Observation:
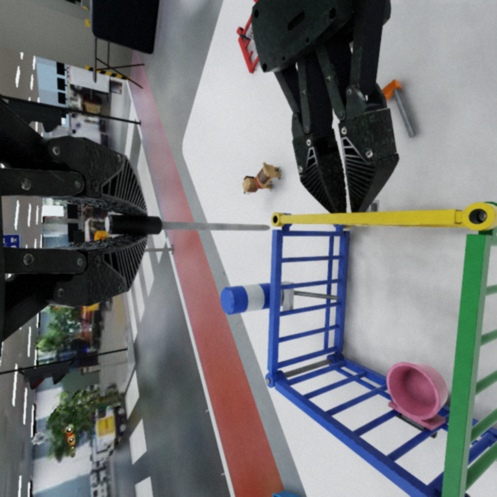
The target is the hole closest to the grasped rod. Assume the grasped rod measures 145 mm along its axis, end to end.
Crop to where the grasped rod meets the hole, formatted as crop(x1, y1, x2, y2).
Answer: crop(250, 180, 350, 280)
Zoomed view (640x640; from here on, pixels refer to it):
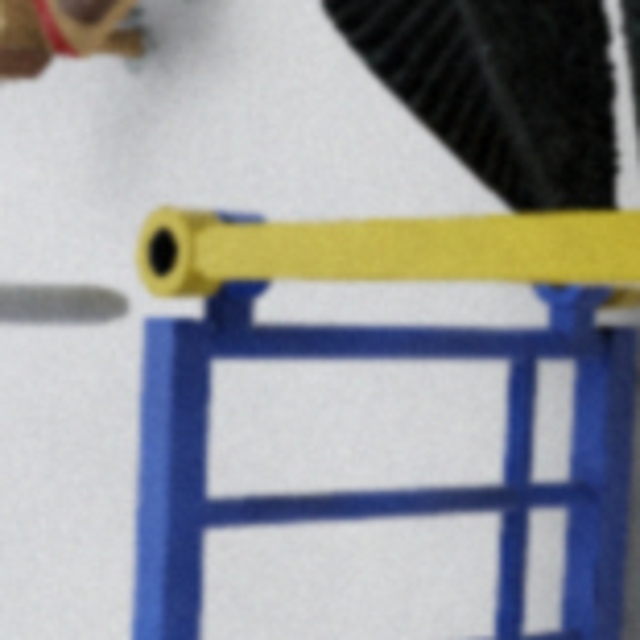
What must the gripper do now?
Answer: Tilt the grasped rod's rear end 8.6° further from the camera, pivoting on its leading end. Shift the grasped rod 8.4 mm toward the top of the picture and 1.7 mm further from the camera. Then push it straight in.
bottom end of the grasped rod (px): (121, 306)
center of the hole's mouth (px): (162, 252)
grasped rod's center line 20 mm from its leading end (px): (23, 304)
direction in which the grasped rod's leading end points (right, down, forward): [0.76, -0.03, 0.65]
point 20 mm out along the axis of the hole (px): (54, 247)
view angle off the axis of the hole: 52.8°
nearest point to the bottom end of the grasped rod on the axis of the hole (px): (117, 250)
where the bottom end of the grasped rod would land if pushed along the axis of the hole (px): (166, 307)
